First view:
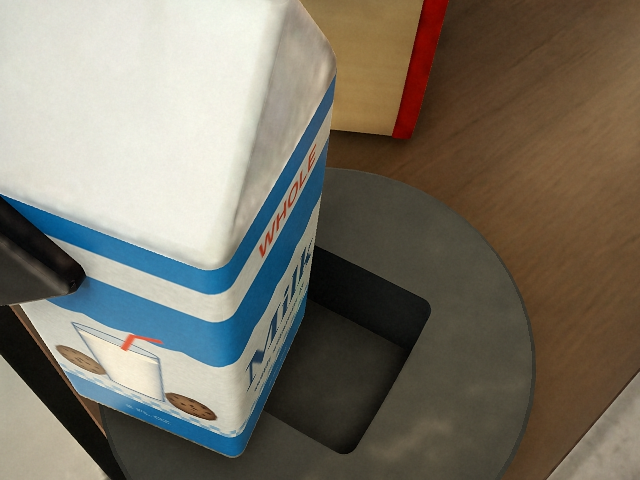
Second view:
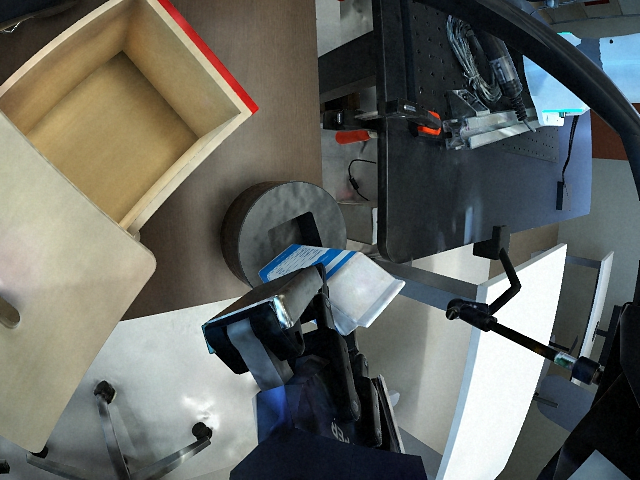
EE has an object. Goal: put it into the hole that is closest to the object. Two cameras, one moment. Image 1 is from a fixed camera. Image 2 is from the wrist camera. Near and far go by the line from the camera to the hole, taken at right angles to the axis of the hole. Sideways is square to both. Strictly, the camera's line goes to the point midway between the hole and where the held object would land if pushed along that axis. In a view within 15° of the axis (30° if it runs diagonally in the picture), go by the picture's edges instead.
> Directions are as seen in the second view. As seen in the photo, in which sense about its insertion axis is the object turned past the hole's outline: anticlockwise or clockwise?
anticlockwise
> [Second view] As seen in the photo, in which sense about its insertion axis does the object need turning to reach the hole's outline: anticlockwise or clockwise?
clockwise
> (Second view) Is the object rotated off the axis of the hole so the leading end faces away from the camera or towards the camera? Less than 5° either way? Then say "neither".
neither
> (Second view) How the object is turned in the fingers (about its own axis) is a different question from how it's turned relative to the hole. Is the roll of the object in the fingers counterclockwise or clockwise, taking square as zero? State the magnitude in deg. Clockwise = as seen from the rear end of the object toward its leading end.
Clockwise, 2°
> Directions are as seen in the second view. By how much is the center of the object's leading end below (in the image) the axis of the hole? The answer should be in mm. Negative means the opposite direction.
+27.1
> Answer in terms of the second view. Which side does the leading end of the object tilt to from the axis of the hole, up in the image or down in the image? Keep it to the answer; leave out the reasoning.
Down
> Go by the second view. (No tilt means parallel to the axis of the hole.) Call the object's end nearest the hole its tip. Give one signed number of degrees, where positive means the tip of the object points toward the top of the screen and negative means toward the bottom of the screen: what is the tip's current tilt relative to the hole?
-6
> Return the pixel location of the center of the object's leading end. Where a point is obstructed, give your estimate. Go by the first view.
(196, 350)
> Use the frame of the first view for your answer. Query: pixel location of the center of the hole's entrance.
(314, 333)
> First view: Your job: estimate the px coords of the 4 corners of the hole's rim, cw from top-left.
(285, 230), (438, 304), (349, 461), (185, 363)
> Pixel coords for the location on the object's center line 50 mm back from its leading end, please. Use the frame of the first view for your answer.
(172, 221)
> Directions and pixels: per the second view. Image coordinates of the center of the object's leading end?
(286, 276)
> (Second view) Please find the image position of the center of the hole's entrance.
(297, 244)
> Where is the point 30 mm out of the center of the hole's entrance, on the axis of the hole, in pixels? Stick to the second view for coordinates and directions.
(317, 250)
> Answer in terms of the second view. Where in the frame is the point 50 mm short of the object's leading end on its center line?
(325, 286)
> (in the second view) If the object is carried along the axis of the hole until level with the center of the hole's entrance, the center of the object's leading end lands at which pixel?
(284, 274)
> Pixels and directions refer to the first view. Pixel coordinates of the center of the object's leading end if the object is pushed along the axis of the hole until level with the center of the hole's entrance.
(199, 358)
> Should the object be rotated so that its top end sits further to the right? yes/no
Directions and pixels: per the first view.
no
